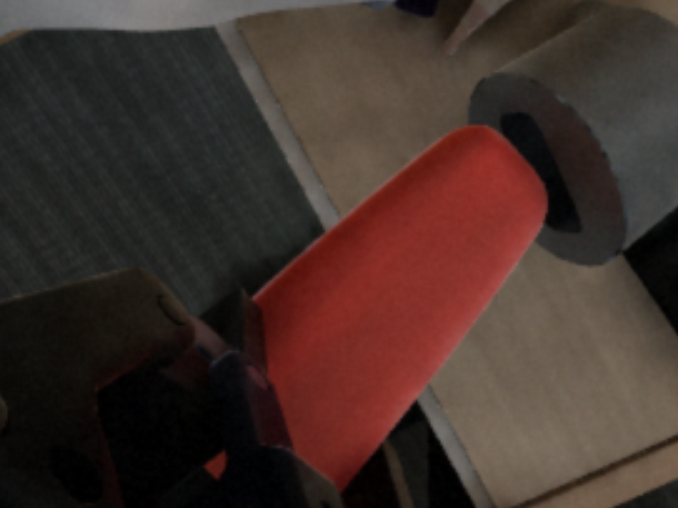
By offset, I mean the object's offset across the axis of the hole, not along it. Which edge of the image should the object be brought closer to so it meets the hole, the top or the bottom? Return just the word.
bottom
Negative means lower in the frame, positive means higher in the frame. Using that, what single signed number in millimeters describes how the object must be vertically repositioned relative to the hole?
-8.4 mm
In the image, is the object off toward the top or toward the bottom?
Top
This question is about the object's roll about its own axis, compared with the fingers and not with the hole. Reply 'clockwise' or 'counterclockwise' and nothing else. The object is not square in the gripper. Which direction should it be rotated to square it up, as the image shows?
clockwise
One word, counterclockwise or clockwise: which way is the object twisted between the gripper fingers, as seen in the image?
counterclockwise
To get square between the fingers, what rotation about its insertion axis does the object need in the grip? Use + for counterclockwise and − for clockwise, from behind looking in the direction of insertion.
-15°
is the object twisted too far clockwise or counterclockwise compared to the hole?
counterclockwise
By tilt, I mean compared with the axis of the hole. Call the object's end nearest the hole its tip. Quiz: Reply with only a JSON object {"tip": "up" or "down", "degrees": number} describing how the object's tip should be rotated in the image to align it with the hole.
{"tip": "down", "degrees": 12}
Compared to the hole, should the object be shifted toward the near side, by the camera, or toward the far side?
Toward the far side, 5.7 mm.
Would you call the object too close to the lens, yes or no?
Yes
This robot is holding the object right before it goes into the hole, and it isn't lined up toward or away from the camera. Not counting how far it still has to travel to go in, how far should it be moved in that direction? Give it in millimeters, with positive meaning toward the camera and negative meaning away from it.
-5.7 mm
